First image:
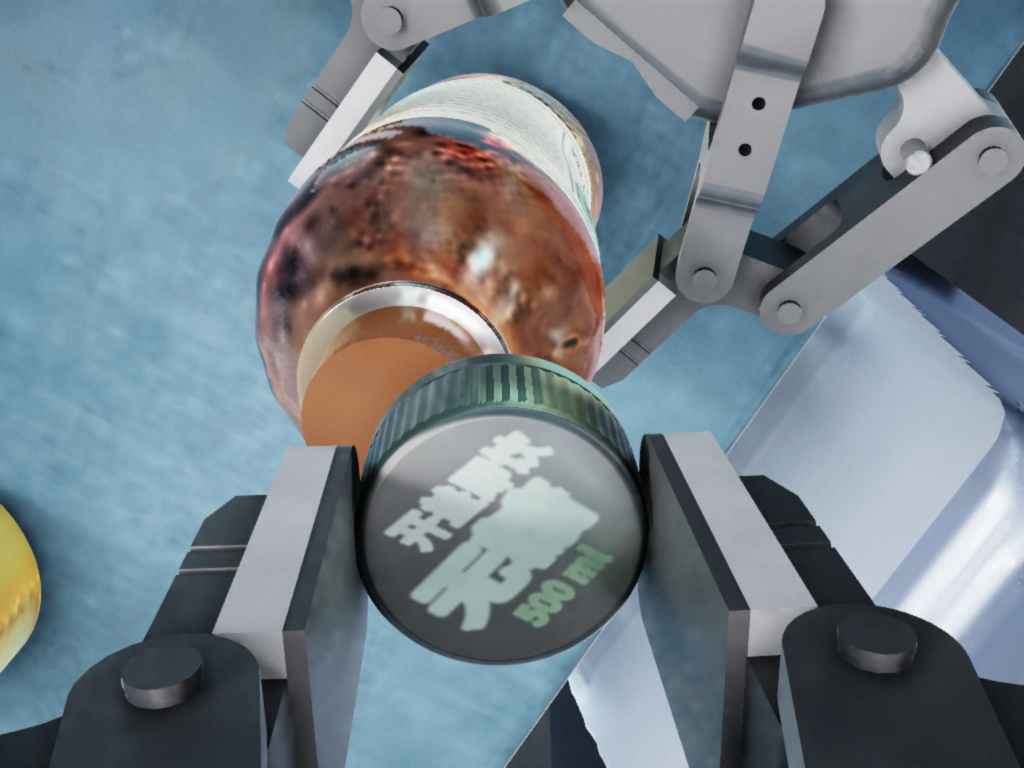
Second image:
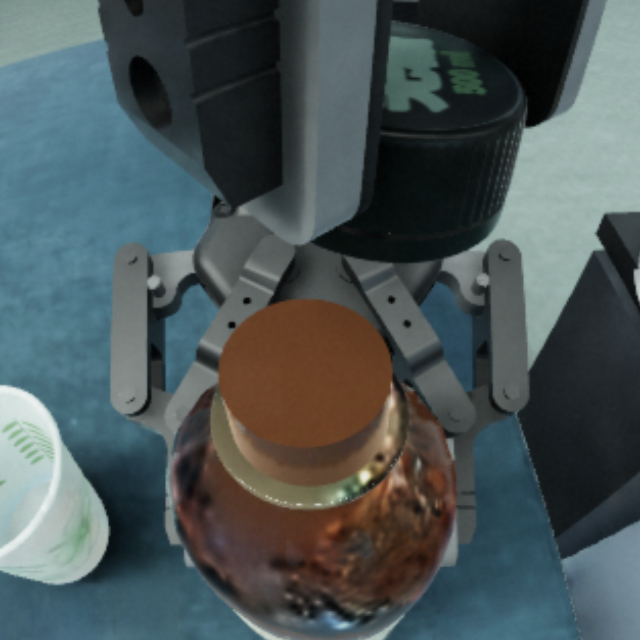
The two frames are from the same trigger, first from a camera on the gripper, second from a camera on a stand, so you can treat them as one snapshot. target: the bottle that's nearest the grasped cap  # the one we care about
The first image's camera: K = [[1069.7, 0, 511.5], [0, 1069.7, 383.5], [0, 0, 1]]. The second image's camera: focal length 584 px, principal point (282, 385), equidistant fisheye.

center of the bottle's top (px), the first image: (392, 424)
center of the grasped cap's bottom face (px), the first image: (499, 479)
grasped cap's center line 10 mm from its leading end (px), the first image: (503, 519)
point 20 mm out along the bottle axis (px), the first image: (372, 489)
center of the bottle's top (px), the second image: (305, 366)
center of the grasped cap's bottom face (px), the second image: (380, 178)
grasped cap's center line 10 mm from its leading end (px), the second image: (389, 109)
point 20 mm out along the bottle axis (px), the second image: (302, 274)
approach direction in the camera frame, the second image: [0.05, 0.50, 0.86]
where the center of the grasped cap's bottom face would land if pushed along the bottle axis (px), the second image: (368, 299)
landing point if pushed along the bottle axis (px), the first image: (503, 401)

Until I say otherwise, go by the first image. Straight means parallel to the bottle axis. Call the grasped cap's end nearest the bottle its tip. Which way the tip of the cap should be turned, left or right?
It should be turned to the right.

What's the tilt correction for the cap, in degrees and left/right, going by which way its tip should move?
3° right

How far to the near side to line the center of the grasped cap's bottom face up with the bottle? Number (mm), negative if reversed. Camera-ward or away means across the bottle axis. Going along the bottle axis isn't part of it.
-6.2

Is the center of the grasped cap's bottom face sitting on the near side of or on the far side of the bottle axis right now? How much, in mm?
6.2 mm to the near side

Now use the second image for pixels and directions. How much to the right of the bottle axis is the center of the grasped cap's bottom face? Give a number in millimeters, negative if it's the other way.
8.8

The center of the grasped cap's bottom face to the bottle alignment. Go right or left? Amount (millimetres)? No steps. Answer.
8.8 mm left
